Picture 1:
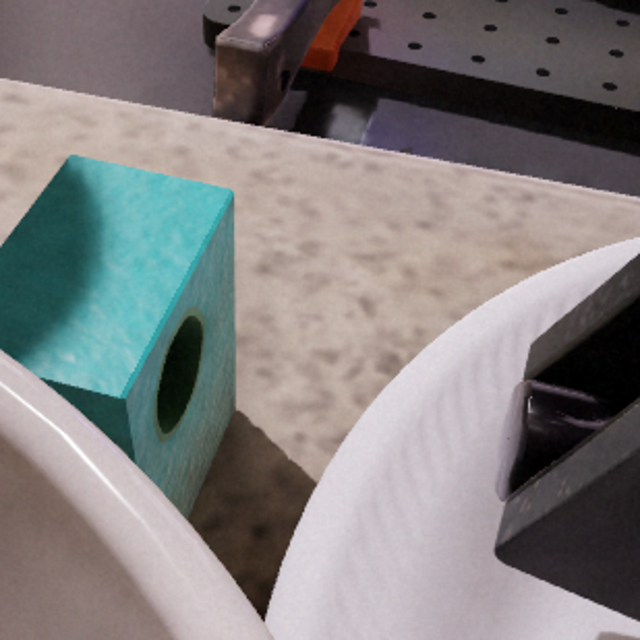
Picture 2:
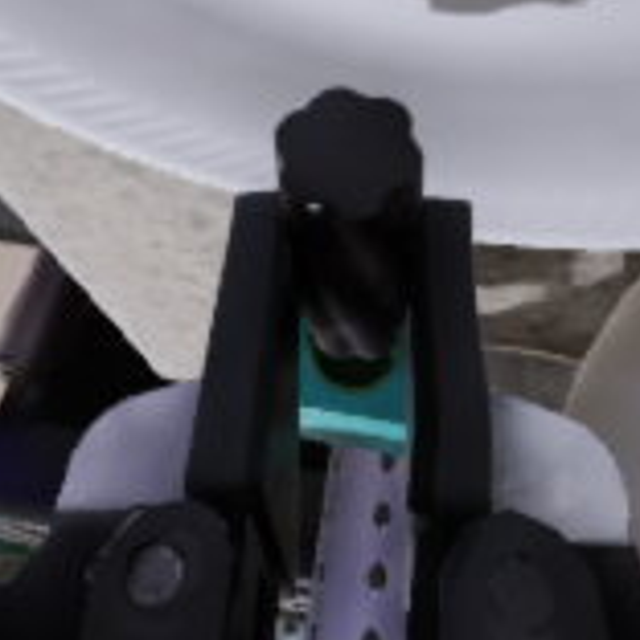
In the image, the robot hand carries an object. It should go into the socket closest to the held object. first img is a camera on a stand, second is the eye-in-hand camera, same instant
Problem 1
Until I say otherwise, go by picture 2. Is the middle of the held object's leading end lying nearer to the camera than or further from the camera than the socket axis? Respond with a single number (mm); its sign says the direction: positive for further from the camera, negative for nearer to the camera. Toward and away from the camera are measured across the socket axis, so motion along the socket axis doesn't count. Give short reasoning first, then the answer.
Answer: Picture 2: leading end at x=355, y=307, socket at x=352, y=341
Picture 1: leading end at x=503, y=436, socket at x=180, y=375
Let g be the gap along the axis, d the offset away from picture 2's camera, and s the offset to the right in picture 2
s ≈ 1.3 mm
In picture 2 it looks 4.4 mm out along the axis: 0.32 g + 0.95 d - 0.01 s = 4.4
In picture 1 it looks 38.5 mm out along the axis: 0.96 g + 0.25 d - 0.1 s = 38.5
Solving: g = 42.8 mm, d = -9.8 mm
Answer: -9.8
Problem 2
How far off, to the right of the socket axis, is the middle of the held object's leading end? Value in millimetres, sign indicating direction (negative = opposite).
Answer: 1.3
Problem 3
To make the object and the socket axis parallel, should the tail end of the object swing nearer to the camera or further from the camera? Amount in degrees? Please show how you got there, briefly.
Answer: If it were straight, the object would be seen about 21° from end-on
It's seen about 22° from end-on
Its tail end leans 22 - 21 = 1° further from the camera, so its leading end points nearer to the camera
Answer: 1° nearer
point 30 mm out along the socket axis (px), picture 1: x=396, y=429
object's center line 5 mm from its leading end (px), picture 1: x=545, y=448
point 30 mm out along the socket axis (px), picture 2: x=342, y=280
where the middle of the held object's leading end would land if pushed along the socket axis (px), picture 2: x=366, y=392
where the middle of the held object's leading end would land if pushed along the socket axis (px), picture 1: x=165, y=352
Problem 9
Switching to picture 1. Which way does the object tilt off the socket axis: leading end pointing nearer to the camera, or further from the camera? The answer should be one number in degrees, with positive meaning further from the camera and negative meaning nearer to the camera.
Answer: -1
